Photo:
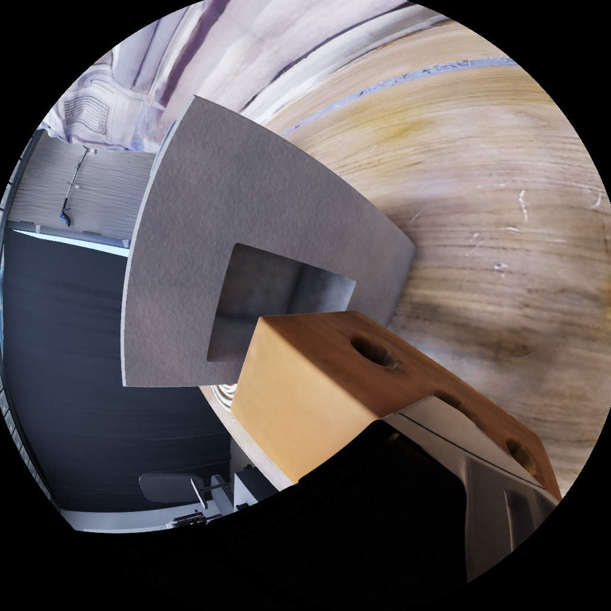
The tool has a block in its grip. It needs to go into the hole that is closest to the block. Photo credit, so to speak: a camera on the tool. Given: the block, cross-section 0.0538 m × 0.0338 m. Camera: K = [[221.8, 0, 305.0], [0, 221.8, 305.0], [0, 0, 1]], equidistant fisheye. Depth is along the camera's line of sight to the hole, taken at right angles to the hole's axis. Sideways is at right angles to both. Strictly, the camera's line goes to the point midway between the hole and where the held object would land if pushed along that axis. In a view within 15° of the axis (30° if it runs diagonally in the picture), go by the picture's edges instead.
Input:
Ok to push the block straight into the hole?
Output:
Not yet. Tilt the block's tail end 13° toward the camera, pivoting on its leading end. Turn it 3° clockwise, as seen from its tail end. Shift the block 8.7 mm up in the image and 5.8 mm toward the camera. Then guide it straight in.
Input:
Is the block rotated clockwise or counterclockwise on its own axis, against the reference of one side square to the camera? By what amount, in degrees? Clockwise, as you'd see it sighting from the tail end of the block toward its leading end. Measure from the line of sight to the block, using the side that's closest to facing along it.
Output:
Counterclockwise, 33°
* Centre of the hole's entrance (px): x=293, y=315
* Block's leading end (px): x=302, y=353
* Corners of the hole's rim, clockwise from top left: x=235, y=241, x=356, y=281, x=327, y=356, x=205, y=361
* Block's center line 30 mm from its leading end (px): x=369, y=408
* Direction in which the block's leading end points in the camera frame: [-0.69, -0.49, 0.54]
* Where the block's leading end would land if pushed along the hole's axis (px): x=287, y=340
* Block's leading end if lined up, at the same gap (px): x=309, y=326
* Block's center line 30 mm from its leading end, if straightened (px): x=367, y=405
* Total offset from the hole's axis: 10.5 mm
